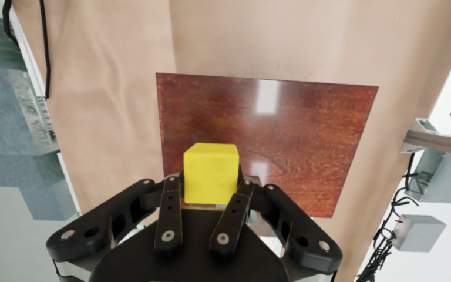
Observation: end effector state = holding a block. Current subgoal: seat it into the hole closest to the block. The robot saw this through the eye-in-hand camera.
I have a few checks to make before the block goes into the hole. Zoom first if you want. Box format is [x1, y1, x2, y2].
[100, 92, 290, 282]
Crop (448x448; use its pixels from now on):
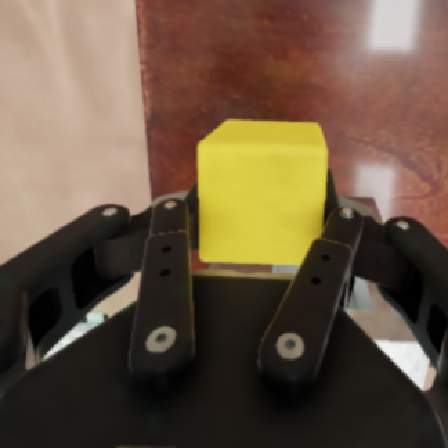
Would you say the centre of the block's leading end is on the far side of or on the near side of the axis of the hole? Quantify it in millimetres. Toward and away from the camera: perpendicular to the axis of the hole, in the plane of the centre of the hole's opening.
Near side, 19 mm
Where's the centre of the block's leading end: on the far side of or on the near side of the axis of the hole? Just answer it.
Near side
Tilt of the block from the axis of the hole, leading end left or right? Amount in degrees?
0°
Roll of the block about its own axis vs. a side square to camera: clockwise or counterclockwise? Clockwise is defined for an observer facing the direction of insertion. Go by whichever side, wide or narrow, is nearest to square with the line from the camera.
Clockwise
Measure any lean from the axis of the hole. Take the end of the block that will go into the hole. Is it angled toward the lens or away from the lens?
Toward the lens
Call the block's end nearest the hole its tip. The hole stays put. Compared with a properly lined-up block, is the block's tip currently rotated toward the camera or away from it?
The tip is rotated 8° toward the camera.
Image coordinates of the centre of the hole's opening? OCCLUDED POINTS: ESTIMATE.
[318, 268]
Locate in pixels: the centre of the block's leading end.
[265, 233]
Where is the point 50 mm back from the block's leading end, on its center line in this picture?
[268, 131]
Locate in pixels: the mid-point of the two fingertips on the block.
[269, 182]
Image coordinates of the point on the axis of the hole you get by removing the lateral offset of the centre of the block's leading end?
[322, 213]
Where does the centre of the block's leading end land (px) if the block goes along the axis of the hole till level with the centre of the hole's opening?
[265, 294]
